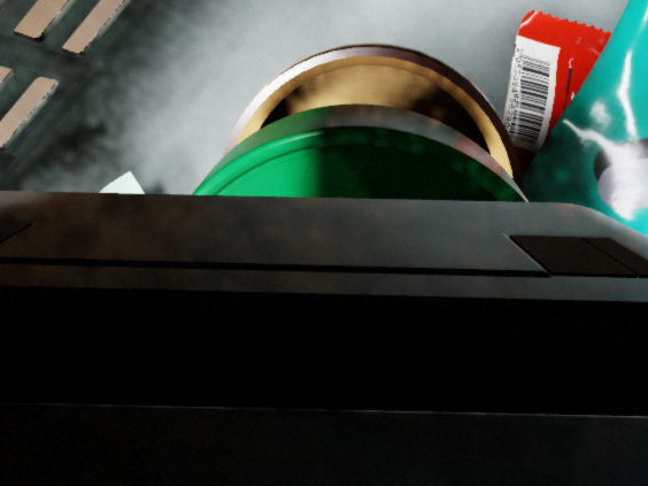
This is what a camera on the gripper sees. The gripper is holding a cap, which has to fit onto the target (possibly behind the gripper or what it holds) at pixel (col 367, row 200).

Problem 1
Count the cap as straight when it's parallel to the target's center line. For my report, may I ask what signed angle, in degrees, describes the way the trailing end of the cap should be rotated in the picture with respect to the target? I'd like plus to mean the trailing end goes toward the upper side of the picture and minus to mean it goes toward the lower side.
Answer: +10°
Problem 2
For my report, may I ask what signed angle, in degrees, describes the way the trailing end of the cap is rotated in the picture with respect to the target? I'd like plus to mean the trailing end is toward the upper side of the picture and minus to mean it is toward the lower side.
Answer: -10°
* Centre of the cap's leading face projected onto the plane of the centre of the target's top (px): [357, 278]
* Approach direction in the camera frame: [0.10, -0.03, 0.99]
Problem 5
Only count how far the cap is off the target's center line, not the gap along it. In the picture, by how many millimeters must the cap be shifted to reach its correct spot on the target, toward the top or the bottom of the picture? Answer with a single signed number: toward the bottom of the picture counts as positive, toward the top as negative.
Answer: -15.0 mm
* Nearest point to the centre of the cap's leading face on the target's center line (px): [367, 206]
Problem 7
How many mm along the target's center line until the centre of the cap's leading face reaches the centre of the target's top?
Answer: Can't tell exactly from nearly end-on: roughly 1 to 16 mm. A look from the side would settle it.
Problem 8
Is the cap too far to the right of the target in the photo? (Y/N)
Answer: N
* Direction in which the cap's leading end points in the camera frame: [0.09, -0.21, 0.97]
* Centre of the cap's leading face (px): [356, 288]
